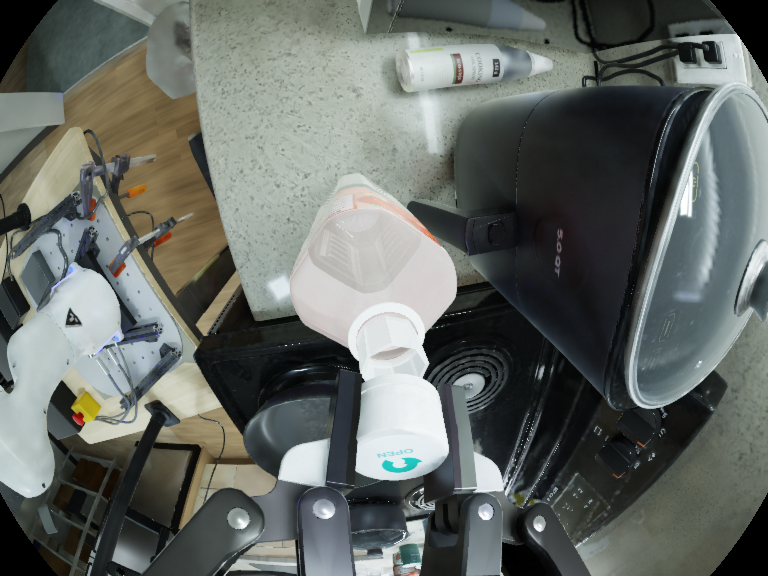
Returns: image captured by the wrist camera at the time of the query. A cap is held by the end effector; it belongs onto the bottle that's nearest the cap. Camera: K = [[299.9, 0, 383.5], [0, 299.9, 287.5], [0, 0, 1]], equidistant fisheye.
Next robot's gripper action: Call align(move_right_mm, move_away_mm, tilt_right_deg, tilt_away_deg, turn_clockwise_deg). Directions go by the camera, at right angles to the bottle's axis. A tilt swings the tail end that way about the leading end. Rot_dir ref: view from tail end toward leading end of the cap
align(3.0, -4.2, 4, 0, 0)
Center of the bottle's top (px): [395, 369]
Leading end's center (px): [394, 405]
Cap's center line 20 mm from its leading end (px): [399, 455]
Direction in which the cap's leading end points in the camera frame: [-0.05, -0.45, 0.89]
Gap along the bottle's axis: 13 mm
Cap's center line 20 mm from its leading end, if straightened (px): [404, 454]
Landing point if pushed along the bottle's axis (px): [388, 379]
